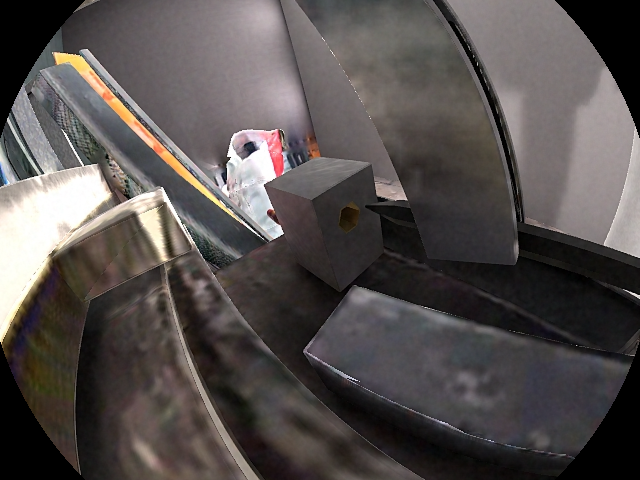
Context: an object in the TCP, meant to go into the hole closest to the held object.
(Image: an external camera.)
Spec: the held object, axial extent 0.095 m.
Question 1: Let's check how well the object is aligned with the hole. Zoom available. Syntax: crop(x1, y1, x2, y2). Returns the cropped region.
crop(310, 150, 420, 260)
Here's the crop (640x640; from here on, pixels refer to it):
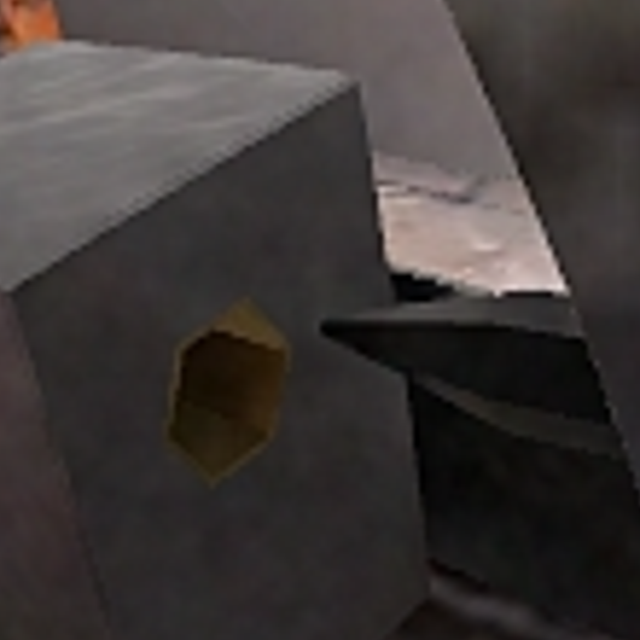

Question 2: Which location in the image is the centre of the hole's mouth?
(229,393)

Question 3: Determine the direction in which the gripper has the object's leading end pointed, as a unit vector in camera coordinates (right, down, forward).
[-0.63, -0.23, 0.75]

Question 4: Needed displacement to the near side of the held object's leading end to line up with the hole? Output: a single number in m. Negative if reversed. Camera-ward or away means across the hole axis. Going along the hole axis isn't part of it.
0.002

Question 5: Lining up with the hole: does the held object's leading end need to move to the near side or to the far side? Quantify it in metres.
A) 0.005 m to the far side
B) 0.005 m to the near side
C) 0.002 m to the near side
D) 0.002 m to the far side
C

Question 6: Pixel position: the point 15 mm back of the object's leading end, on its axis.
(538,364)

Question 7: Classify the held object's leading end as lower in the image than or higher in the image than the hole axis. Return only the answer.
higher

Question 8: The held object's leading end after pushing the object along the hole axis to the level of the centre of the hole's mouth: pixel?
(282,313)

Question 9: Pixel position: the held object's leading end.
(323,326)

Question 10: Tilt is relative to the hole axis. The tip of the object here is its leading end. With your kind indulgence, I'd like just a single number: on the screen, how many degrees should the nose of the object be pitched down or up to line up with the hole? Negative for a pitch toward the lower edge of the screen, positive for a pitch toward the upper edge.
+6°

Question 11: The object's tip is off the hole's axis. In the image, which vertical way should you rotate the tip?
Up

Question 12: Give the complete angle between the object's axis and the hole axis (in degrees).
6°

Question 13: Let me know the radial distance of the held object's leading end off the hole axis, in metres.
0.006 m
